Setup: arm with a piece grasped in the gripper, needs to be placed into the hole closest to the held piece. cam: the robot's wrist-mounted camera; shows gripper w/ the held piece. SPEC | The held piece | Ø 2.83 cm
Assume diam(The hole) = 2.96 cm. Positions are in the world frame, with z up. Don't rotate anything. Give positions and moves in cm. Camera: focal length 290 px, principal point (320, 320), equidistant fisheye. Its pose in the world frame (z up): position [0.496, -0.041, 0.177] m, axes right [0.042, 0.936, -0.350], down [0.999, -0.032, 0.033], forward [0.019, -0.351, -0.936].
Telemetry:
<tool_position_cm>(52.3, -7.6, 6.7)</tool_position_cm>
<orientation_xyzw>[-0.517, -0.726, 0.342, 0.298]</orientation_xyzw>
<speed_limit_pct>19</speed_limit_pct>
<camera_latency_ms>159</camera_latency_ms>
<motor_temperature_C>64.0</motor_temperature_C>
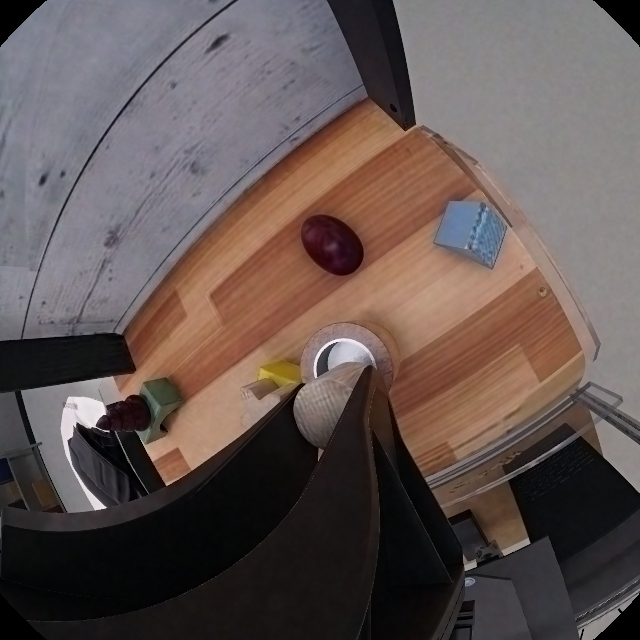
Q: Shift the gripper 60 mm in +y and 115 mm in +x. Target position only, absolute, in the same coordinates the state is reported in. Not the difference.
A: (63.8, -1.6, 6.7)

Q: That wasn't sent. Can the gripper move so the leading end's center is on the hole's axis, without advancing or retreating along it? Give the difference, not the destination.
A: (-0.7, -0.8, 0.0)
